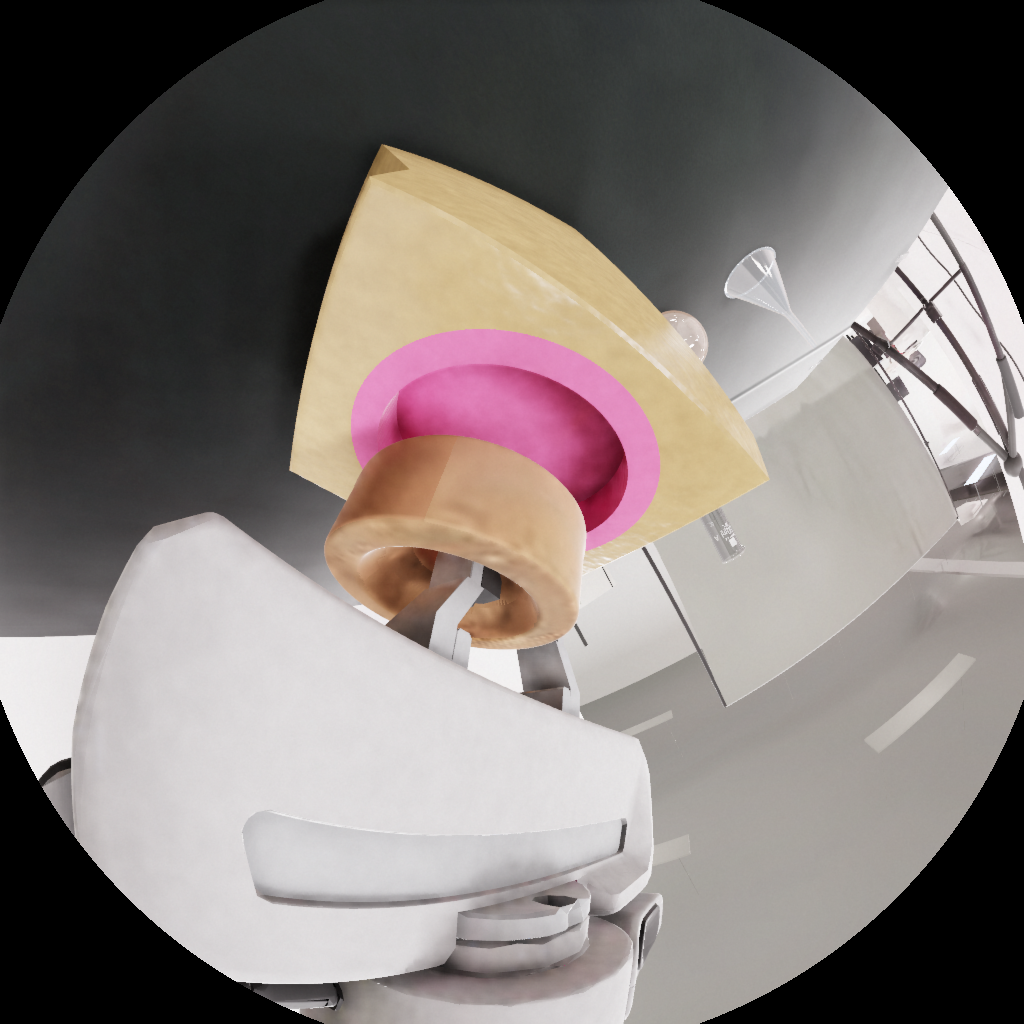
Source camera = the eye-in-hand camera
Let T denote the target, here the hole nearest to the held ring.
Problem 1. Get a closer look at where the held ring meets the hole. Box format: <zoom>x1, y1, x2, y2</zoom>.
<zoom>200, 230, 620, 650</zoom>
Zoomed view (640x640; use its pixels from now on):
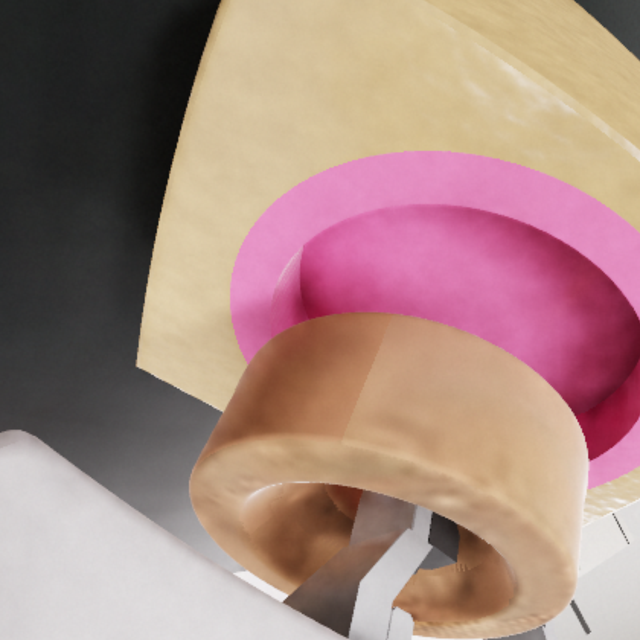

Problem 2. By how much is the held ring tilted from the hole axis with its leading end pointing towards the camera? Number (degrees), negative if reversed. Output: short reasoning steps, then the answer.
Leading end at (408, 449)
10 mm back along its center line: (397, 485)
If it were straight, that would be at (397, 487)
The difference has a component of 1.1 px nearer to the camera
At about 2.22 px/mm, that's 1.1 / 2.22 = 0.5 mm
Its back end leans asin(0.5 / 10) = 3° that way, so its leading end points further from the camera
Answer: -3

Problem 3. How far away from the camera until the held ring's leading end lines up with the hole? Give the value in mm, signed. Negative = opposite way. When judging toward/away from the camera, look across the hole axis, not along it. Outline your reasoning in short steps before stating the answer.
Leading end at (408, 449), hole at (452, 374)
Gap along the axis ≈ 12.9 mm
Pushed straight in, it lands at (421, 405)
Its miss has a component of 38.0 px further from the camera
Scale that way ≈ 2.75 px/mm
Offset = 38.0 / 2.75 = 13.8 mm
Answer: -13.8

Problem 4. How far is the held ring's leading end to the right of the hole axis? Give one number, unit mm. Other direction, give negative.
-4.9

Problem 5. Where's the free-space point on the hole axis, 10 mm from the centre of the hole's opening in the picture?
(443, 409)

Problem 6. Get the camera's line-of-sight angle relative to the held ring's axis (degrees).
55

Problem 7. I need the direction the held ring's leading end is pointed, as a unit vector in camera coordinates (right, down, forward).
[0.17, -0.76, 0.63]

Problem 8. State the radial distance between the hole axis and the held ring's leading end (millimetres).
14.7
